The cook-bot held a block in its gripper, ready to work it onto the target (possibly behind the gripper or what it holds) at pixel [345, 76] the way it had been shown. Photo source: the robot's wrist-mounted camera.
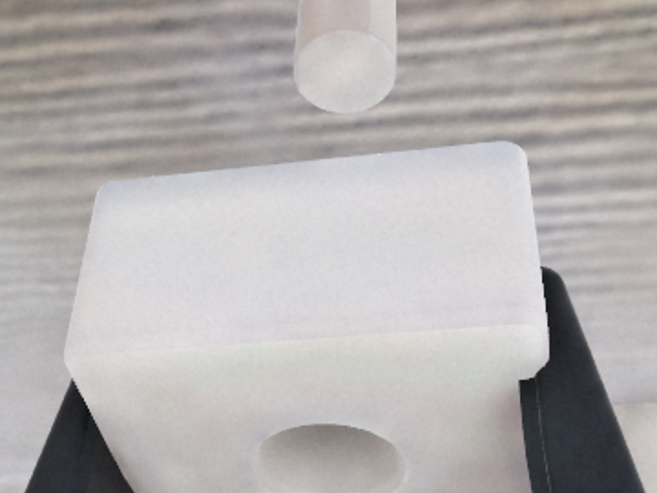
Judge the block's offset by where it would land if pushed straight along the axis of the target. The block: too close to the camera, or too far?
Too far

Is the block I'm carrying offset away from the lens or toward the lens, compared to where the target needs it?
It's offset away from the lens.

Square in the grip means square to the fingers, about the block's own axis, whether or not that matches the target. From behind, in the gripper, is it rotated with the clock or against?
with
